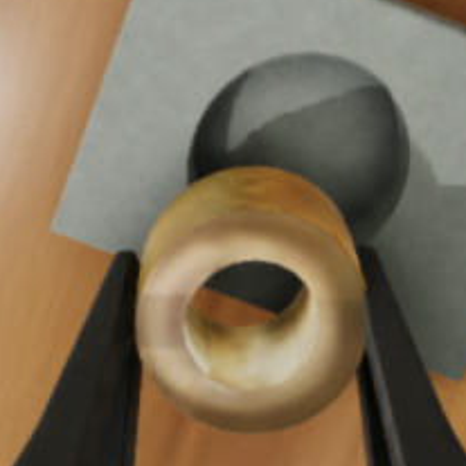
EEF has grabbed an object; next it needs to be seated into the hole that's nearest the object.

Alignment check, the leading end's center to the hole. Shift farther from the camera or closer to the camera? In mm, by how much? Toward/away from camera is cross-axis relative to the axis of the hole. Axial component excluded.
Closer, 19.6 mm
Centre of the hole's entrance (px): (296,166)
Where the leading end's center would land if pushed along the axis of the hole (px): (245,251)
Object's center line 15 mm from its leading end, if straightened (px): (241,317)
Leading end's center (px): (244,270)
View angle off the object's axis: 33°
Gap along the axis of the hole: 7.4 mm
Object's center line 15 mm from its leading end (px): (242,318)
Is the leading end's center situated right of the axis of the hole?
No
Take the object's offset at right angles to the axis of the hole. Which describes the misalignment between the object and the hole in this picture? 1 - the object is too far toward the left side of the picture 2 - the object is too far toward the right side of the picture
1
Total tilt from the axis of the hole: 1°
